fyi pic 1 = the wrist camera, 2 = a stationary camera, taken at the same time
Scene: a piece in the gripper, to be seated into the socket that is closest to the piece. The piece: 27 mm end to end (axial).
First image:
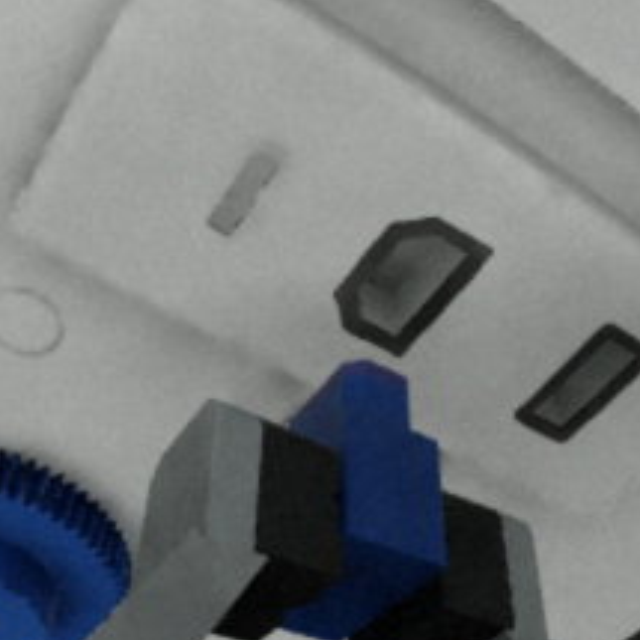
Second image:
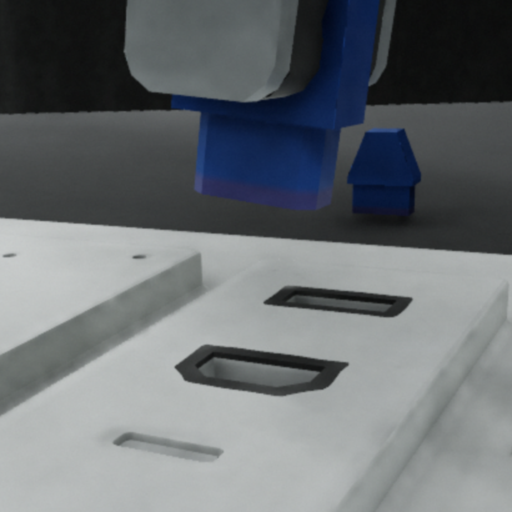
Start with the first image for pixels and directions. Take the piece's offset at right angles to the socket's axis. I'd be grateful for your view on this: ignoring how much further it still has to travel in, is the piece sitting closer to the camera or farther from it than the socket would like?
closer
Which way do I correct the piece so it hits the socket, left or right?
right
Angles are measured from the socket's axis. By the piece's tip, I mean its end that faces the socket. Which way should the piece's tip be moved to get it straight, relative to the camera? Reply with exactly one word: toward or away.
away
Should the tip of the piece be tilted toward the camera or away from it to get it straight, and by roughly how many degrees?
Away from the camera, 7°
